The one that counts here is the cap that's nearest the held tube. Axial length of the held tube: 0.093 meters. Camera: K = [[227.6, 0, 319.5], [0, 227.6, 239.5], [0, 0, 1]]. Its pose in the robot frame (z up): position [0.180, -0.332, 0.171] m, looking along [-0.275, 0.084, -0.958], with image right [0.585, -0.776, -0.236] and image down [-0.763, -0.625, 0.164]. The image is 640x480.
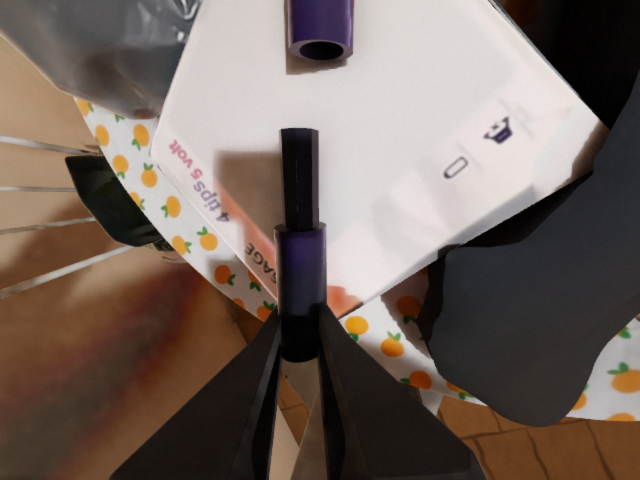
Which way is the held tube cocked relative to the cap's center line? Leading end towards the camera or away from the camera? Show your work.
Leading end at [298, 130]
50 mm back along its center line: [301, 264]
If it were straight, that would be at [302, 262]
The difference has a component of 1.7 px towards the camera
At about 1.07 px/mm, that's 1.7 / 1.07 = 1.6 mm
Its tail end leans asin(1.6 / 50) = 2° that way, so its leading end points away from the camera
So: Away

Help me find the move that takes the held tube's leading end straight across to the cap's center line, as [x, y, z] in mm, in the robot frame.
[4.6, -4.6, -6.6]

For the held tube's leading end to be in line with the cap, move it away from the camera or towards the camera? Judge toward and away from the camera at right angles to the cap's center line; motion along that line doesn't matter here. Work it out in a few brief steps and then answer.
Leading end at [298, 130], cap at [321, 51]
Gap along the axis ≈ 24.0 mm
Pushed straight in, it lands at [295, 44]
Its miss has a component of 6.6 px towards the camera
Scale that way ≈ 1.42 px/mm
Offset = 6.6 / 1.42 = 4.6 mm
So: Away

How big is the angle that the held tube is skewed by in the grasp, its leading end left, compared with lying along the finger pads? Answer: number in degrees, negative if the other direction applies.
2

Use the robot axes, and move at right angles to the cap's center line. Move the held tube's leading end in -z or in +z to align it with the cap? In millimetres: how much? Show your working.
Move right ≈ 8.0 mm, along [0.58, -0.76, -0.27]
Move away from the camera ≈ 4.6 mm, along [-0.02, 0.32, -0.95]
z: 8.0 × -0.27 + 4.6 × -0.95 = -6.5 mm
So: -z, 6.5 mm

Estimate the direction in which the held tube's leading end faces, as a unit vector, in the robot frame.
[0.81, 0.57, 0.14]
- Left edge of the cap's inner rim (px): [299, 50]
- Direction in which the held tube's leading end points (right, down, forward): [0.00, -0.95, -0.31]
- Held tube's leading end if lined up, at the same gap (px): [321, 132]
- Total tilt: 2 degrees
